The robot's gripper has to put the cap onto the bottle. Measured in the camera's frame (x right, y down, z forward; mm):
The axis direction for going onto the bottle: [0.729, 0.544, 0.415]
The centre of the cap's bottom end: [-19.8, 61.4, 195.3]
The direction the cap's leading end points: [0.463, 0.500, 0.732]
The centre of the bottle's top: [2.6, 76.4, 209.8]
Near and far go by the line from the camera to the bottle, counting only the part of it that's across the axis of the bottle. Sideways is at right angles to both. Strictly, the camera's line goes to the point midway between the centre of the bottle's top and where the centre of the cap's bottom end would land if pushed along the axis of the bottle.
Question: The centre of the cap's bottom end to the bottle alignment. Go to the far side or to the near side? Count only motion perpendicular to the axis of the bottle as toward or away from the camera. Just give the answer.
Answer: Far side
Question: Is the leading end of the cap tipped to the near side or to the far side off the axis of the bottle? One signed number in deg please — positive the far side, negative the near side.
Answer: +24.0
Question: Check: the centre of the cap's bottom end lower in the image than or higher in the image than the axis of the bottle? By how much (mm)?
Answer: 2.0 mm lower
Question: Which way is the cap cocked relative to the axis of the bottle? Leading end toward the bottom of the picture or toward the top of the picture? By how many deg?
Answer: 0.8° up
